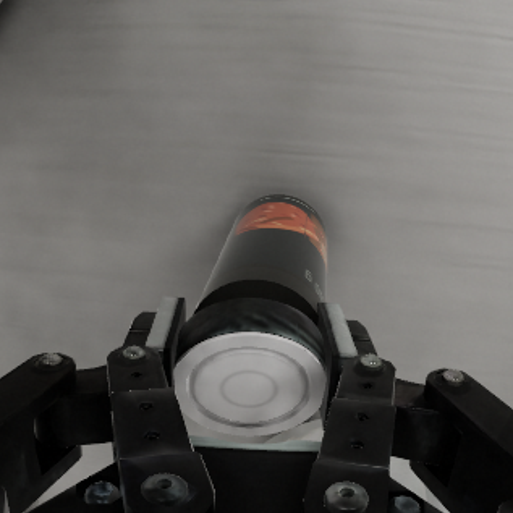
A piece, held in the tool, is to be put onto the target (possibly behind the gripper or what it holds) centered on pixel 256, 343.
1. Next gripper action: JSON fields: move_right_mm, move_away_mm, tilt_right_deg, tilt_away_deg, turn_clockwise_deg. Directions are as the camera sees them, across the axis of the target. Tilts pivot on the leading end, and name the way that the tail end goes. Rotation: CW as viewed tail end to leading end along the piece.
{"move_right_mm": 1.1, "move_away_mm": 3.4, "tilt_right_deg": -9, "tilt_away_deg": -15, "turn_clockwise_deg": 0}
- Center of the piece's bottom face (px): (249, 353)
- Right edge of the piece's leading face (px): (322, 361)
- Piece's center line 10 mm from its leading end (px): (249, 381)
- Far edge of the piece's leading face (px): (235, 399)
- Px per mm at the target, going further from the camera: 3.0
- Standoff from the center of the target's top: 12.2 mm
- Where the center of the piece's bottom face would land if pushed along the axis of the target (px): (254, 332)
